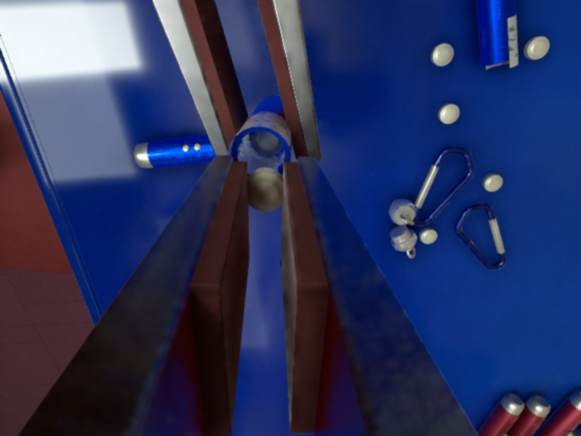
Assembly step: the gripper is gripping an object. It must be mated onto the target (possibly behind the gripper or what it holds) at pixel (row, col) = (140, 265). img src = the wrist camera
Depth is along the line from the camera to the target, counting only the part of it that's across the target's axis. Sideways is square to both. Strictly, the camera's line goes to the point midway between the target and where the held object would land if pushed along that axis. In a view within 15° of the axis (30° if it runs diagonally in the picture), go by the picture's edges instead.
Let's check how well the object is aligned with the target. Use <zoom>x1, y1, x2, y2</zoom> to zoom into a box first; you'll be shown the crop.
<zoom>190, 90, 330, 230</zoom>
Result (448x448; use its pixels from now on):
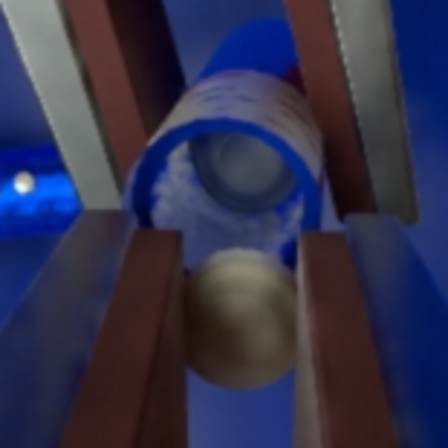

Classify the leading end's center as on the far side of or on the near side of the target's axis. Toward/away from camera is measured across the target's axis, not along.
far side

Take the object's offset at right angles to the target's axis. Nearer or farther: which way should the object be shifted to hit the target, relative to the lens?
Nearer

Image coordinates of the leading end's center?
[241, 311]

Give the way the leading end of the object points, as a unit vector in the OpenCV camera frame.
[-0.04, -0.44, 0.90]

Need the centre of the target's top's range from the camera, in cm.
8.8 cm

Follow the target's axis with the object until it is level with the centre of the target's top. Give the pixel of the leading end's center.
[263, 236]

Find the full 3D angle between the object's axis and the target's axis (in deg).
4°
